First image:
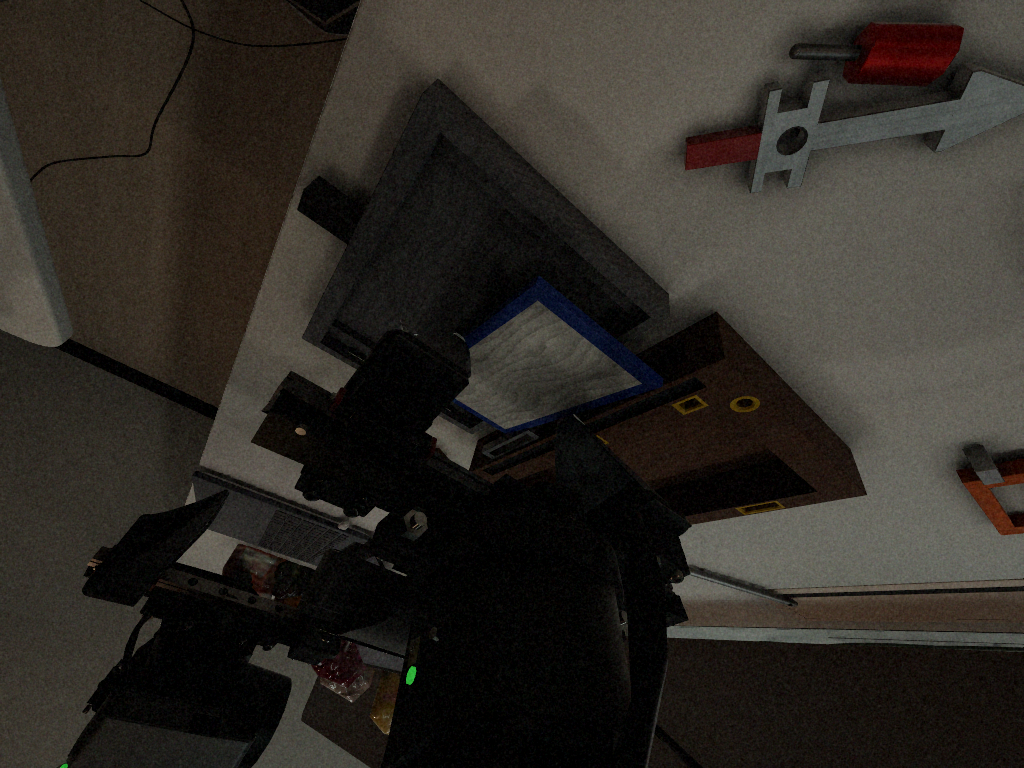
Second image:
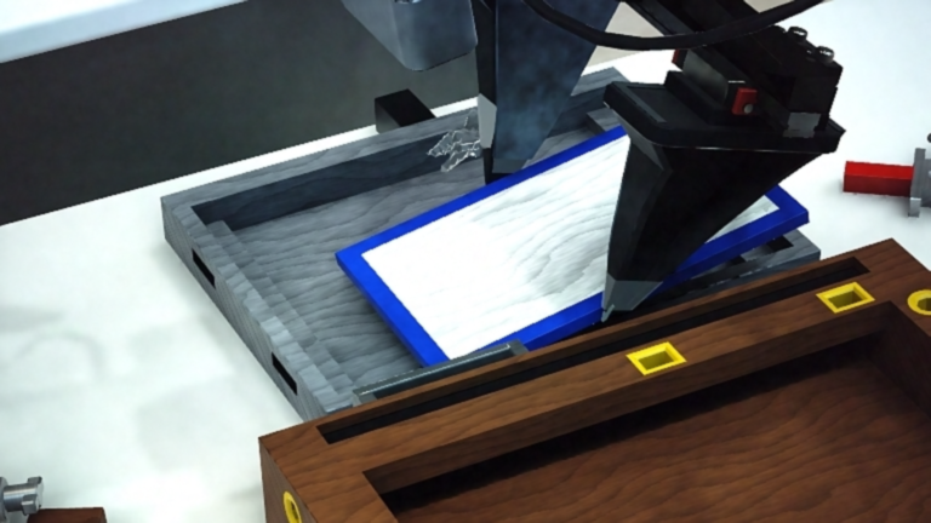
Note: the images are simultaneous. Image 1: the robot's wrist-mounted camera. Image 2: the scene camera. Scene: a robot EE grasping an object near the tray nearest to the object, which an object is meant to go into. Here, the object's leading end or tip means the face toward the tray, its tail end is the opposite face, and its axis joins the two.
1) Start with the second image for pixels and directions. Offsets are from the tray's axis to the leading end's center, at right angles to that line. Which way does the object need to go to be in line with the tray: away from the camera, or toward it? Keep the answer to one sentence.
It needs to go away from the camera.
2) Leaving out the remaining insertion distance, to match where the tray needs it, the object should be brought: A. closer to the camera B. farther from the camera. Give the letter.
B
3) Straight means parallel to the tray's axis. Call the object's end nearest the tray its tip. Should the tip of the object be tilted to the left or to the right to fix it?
The tip should be tilted to the left.
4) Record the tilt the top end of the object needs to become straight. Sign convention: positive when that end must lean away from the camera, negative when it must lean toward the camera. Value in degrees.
4°
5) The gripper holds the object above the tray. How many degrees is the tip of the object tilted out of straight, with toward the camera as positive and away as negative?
-4°
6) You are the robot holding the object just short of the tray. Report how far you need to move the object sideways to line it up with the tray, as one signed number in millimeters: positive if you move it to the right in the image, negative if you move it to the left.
-24.4 mm
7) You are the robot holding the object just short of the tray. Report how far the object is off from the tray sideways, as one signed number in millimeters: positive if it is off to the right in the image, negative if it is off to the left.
+24.4 mm
